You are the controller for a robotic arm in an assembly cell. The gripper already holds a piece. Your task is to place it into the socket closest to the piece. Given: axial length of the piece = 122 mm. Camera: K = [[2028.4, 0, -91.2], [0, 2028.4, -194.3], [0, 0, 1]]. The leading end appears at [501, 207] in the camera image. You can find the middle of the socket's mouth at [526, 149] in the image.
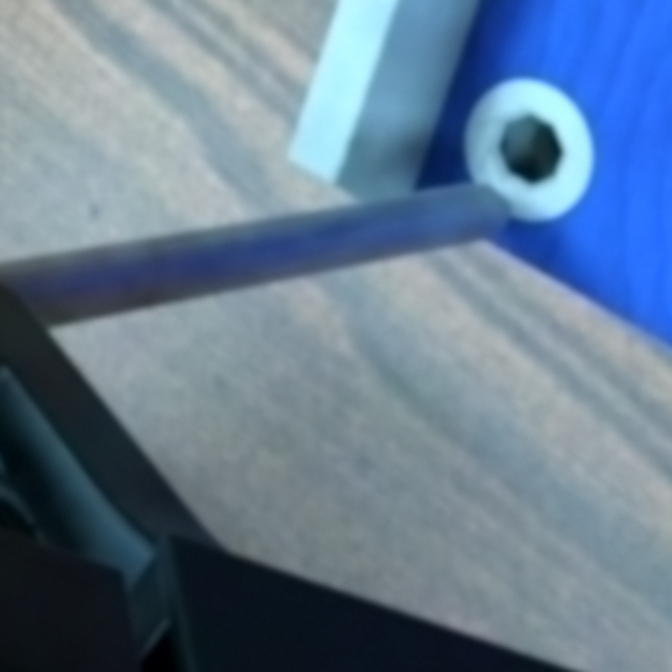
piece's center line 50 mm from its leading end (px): [280, 247]
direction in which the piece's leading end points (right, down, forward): [0.71, 0.05, 0.70]
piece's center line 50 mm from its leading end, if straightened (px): [274, 240]
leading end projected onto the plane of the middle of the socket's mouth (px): [507, 206]
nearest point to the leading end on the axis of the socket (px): [521, 150]
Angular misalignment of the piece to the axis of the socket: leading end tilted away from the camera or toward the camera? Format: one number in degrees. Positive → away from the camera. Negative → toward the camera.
1
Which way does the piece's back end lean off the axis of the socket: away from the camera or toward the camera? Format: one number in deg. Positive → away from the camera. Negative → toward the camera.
-1
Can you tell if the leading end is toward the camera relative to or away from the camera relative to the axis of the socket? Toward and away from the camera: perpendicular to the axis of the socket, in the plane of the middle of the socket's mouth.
away
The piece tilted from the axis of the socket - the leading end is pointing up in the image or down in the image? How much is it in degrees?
up, 1°
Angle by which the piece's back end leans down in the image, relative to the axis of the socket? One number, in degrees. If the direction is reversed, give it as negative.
1
